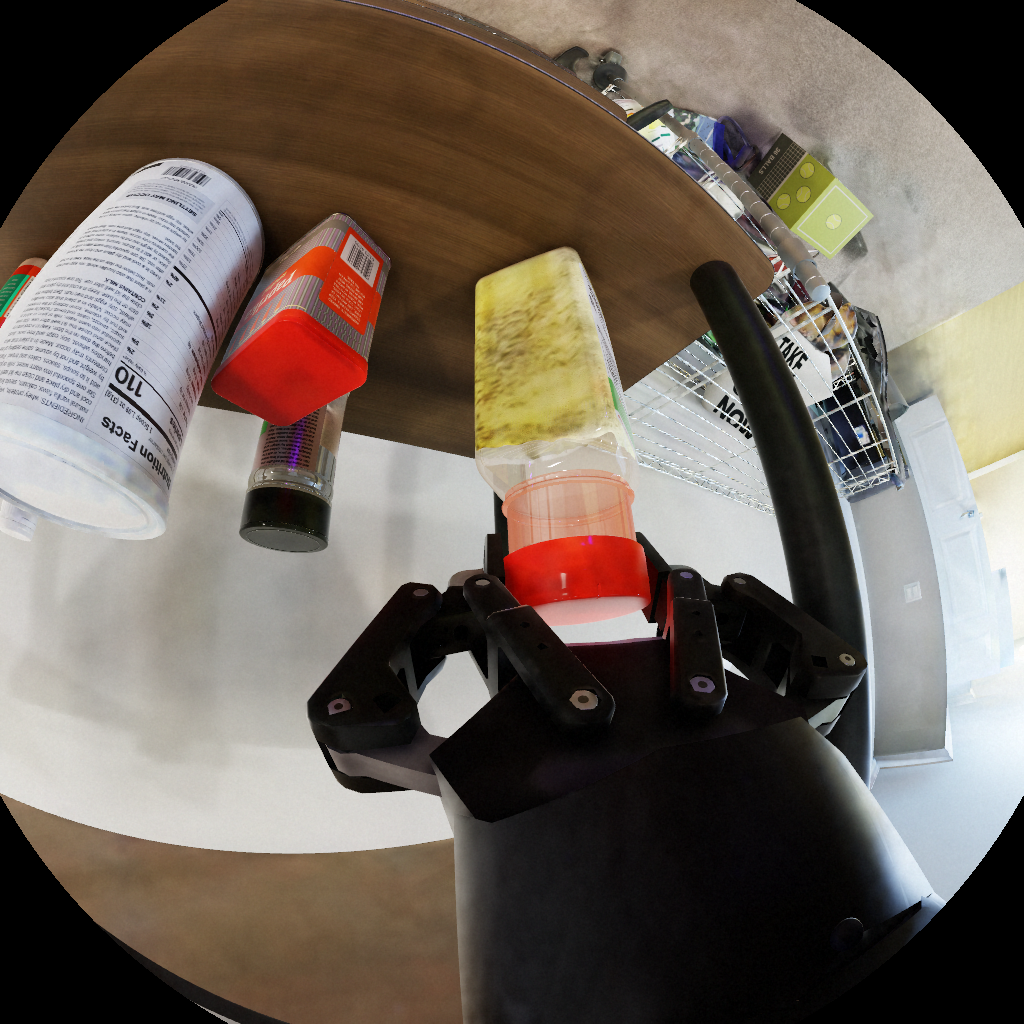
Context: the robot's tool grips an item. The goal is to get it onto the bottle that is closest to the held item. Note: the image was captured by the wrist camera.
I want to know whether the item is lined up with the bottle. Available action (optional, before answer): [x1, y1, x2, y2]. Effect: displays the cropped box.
[430, 370, 710, 650]
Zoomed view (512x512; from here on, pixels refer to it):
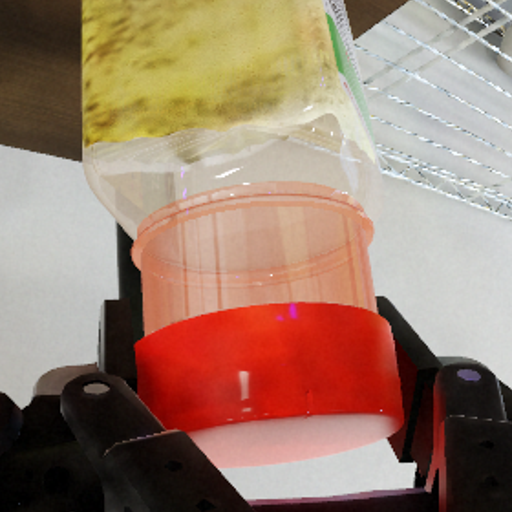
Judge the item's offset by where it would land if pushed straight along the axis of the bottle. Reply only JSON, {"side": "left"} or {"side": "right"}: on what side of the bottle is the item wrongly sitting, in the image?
{"side": "left"}
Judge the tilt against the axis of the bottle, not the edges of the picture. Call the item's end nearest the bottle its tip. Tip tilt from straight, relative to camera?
5° away from the camera.
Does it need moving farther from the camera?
No.
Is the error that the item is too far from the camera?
Yes
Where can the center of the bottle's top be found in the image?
(253, 252)
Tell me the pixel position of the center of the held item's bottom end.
(259, 351)
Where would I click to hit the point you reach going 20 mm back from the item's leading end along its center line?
(269, 445)
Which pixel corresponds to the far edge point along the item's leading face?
(262, 384)
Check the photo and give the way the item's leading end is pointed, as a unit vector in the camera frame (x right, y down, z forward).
[-0.06, -0.90, 0.42]
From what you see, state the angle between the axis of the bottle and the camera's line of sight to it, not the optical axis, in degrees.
70 degrees
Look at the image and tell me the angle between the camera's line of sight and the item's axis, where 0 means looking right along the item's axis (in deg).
73 degrees
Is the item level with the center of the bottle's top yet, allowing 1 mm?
No
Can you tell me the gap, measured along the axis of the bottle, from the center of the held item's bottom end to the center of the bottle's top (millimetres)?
21.0 mm
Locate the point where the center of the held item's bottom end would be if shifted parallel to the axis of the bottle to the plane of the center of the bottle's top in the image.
(250, 256)
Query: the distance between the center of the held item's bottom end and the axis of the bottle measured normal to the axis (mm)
2.3 mm
